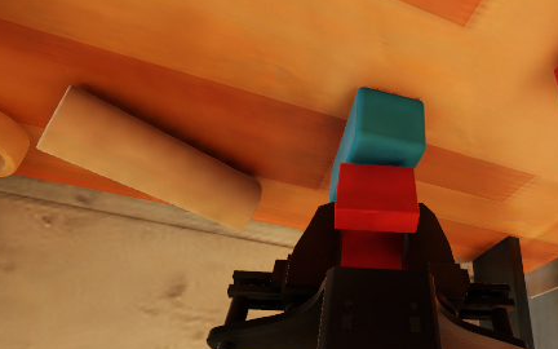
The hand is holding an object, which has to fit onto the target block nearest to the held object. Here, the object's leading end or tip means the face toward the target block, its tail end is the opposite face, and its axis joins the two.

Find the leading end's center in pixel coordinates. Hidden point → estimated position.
(372, 221)

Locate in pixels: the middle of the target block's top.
(371, 186)

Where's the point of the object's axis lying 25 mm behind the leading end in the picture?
(371, 262)

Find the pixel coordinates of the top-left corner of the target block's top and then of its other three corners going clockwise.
(356, 136), (427, 151), (382, 223), (327, 214)

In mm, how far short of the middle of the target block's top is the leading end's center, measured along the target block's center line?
14.3 mm

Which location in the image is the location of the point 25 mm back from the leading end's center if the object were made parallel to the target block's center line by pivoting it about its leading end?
(371, 273)

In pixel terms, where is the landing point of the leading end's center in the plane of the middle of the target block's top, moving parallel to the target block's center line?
(372, 194)

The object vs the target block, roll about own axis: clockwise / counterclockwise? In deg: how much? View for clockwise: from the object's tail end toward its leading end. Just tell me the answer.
counterclockwise, 12.4 degrees

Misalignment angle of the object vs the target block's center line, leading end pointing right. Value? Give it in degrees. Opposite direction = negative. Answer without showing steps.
-0.2

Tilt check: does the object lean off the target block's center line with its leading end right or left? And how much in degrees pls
left, 0.2 degrees

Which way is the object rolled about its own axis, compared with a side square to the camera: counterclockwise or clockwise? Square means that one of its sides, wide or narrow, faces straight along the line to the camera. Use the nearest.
clockwise

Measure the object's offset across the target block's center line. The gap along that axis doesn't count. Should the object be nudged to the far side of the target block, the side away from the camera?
No

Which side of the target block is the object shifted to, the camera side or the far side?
The far side, 6.0 mm.

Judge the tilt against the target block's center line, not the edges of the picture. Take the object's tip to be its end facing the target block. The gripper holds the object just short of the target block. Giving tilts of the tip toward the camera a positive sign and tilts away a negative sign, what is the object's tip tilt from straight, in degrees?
-18.2°

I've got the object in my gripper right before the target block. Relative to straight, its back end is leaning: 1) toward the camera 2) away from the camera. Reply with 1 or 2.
1

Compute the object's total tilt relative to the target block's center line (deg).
18.2 degrees
